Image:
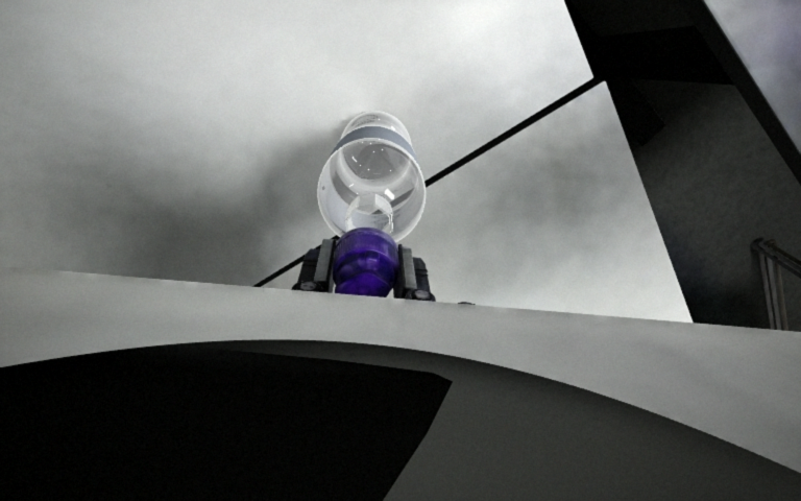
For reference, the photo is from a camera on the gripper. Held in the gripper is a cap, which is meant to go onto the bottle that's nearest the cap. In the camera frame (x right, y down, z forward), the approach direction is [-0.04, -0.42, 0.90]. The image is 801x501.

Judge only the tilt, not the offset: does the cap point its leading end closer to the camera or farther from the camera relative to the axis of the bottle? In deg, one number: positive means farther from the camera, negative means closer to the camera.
-11.6
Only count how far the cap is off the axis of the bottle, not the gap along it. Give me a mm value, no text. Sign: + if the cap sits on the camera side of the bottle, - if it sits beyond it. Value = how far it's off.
-4
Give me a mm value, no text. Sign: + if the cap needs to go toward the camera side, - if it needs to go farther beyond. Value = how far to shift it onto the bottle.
4
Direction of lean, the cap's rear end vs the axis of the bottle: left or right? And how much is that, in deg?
Right, 1.0°
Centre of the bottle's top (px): (368, 226)
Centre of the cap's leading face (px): (366, 254)
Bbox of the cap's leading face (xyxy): [334, 226, 398, 279]
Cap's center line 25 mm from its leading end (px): (364, 288)
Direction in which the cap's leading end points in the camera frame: [-0.03, -0.60, 0.80]
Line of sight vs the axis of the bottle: 21.9°
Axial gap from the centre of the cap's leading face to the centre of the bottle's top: 25 mm
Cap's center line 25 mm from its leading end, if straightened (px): (364, 278)
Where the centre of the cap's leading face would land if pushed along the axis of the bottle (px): (368, 234)
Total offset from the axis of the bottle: 4 mm
